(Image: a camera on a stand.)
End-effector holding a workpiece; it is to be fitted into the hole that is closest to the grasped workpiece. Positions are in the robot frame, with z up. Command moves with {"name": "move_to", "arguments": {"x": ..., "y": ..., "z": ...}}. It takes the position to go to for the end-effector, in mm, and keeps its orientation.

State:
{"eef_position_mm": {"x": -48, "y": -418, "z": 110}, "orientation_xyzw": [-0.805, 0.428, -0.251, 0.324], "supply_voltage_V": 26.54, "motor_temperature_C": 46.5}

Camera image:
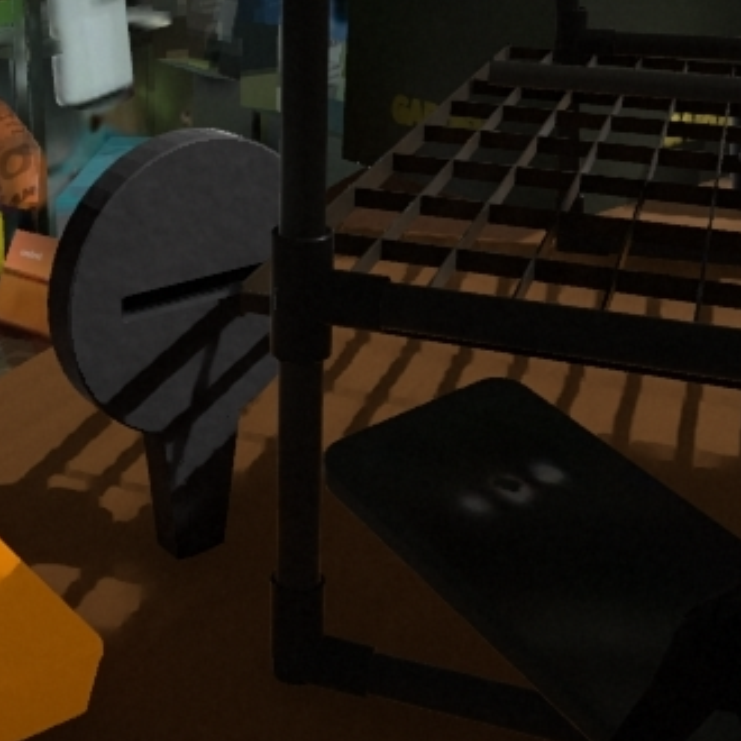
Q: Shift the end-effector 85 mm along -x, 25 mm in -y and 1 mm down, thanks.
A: {"name": "move_to", "arguments": {"x": -133, "y": -443, "z": 109}}
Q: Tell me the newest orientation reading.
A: [-0.805, 0.428, -0.251, 0.324]
